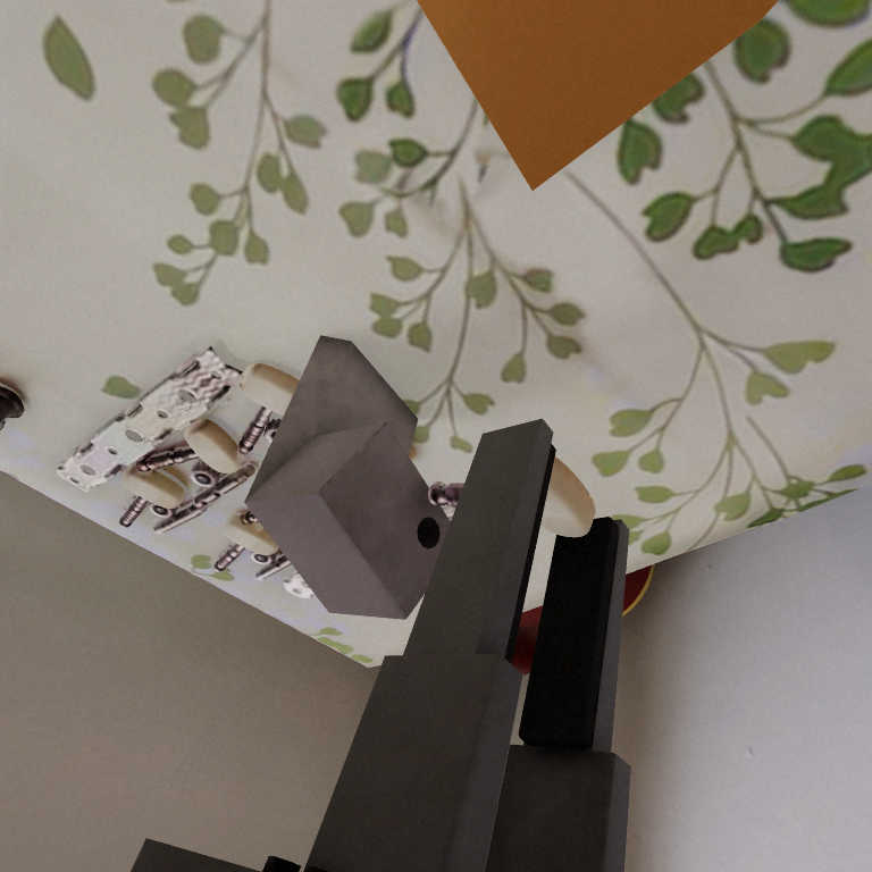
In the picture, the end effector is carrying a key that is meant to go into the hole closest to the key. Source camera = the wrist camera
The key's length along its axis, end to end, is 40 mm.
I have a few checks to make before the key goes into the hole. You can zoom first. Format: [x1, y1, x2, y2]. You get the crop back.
[360, 390, 530, 560]
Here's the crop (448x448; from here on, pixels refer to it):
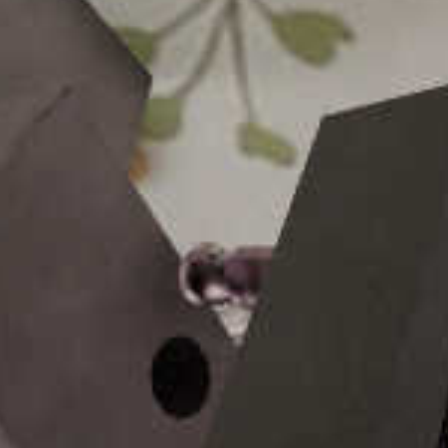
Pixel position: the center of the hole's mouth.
[181, 377]
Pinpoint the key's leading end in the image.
[198, 275]
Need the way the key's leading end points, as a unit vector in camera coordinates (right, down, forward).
[-0.71, 0.06, 0.70]
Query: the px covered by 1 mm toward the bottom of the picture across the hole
11.5
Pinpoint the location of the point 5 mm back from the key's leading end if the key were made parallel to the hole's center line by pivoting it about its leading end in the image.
[239, 272]
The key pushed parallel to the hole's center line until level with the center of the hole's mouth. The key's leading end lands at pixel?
[191, 276]
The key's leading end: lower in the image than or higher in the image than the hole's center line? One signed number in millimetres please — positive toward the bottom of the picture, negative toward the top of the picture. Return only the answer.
-8.8
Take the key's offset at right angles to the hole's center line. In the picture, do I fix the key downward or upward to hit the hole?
Fix it downward in the picture.
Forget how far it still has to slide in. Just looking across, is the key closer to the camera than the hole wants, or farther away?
farther away
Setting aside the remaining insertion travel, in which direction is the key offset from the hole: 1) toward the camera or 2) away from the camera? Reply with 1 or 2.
2
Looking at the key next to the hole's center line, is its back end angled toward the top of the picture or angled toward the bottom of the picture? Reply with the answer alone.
down
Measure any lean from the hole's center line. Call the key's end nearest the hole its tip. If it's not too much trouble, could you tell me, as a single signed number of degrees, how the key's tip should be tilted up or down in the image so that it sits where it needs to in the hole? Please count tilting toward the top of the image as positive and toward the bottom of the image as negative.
-3.8°
